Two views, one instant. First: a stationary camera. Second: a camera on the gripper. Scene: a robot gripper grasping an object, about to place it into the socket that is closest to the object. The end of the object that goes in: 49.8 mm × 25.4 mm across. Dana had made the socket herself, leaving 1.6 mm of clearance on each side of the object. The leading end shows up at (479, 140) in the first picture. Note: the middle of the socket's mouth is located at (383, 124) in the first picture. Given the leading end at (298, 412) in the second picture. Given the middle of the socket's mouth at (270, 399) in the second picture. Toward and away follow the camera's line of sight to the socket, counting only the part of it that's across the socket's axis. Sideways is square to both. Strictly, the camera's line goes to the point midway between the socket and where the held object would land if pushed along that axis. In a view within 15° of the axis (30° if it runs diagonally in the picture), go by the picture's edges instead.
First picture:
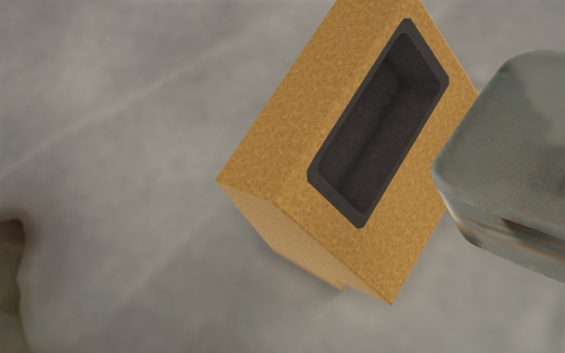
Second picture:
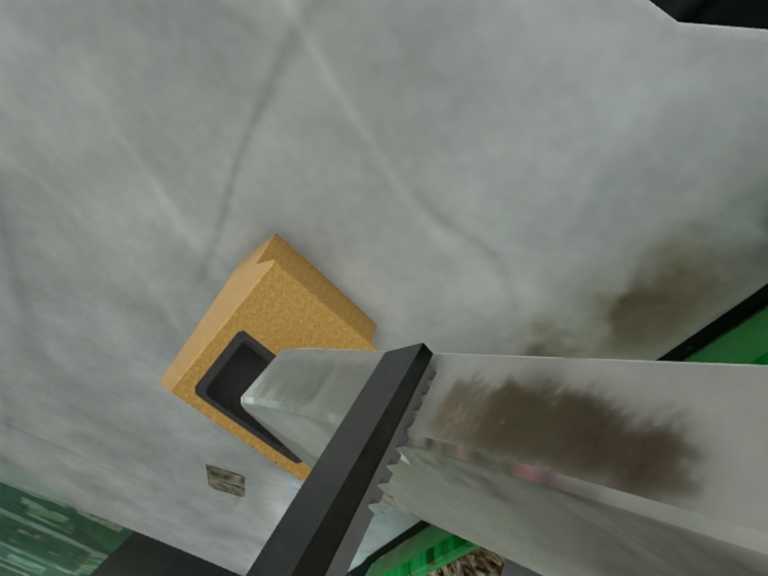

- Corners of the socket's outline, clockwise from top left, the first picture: (403, 27), (442, 86), (363, 217), (314, 168)
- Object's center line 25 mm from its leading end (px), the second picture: (327, 420)
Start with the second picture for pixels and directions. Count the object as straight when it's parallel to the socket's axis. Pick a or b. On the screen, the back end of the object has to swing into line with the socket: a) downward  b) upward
a
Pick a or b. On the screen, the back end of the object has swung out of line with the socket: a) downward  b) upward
b
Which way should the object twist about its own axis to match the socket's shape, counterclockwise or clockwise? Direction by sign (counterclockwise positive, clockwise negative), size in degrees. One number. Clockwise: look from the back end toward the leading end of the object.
5.7
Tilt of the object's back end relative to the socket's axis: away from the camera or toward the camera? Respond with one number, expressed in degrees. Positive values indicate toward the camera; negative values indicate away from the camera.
-1.7
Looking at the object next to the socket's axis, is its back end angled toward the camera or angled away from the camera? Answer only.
Away
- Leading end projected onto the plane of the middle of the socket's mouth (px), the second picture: (270, 399)
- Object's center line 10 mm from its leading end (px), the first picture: (513, 148)
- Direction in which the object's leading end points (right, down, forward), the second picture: [-0.55, 0.08, 0.83]
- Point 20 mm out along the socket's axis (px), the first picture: (434, 133)
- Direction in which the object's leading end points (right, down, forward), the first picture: [-0.64, -0.25, 0.72]
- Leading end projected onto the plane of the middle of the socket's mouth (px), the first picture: (383, 123)
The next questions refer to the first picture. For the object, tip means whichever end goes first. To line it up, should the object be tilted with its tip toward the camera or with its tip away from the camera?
Tilt it 3.0° with its tip away from the camera.
